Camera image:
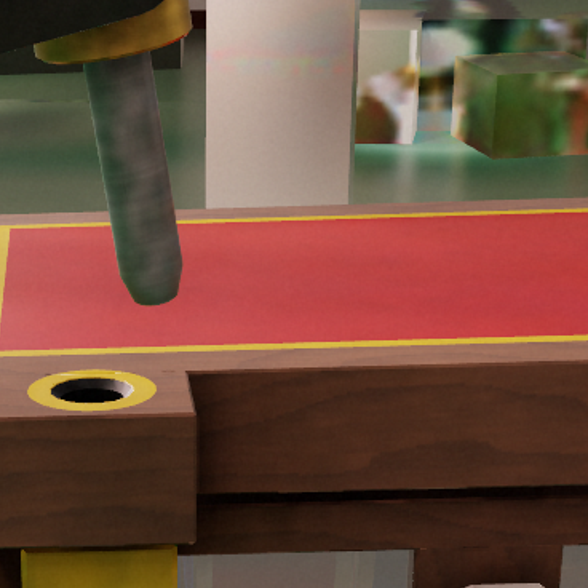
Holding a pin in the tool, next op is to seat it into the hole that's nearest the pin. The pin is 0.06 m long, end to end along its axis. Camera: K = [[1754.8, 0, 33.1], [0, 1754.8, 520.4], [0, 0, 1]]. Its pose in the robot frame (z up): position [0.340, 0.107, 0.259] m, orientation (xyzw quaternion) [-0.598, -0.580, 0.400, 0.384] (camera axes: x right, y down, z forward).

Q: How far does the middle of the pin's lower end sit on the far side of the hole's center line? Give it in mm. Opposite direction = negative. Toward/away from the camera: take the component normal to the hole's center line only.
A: -8.3

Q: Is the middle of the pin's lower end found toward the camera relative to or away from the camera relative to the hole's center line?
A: toward

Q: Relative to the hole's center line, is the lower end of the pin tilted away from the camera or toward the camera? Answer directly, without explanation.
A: away

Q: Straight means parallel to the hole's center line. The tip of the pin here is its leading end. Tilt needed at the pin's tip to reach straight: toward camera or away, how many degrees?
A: Toward, 3°

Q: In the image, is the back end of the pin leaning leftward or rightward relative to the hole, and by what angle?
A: Leftward, 9°

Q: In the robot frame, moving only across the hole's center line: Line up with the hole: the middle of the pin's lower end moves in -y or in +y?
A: -y

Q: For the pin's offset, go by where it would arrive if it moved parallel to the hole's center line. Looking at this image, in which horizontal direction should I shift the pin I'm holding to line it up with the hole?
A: To the left.

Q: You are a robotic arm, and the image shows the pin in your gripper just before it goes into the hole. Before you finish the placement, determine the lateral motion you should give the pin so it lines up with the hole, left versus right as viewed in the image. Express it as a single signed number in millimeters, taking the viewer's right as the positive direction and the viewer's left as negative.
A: -6.4 mm

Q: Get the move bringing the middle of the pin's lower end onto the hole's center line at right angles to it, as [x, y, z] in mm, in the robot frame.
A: [-8.6, -6.0, 0.0]

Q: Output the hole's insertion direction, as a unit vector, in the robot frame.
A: [0.00, 0.00, -1.00]

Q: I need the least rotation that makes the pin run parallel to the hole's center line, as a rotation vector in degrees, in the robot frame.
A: [-9, -3, 0]
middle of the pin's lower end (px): (156, 299)
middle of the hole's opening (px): (91, 389)
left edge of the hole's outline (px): (55, 390)
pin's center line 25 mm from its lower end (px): (112, 32)
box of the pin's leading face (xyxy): [129, 289, 182, 309]
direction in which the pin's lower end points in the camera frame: [0.18, 0.89, 0.43]
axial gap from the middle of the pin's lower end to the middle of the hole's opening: 11.6 mm
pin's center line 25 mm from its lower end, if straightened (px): (154, 24)
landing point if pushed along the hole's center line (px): (156, 416)
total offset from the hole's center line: 10.5 mm
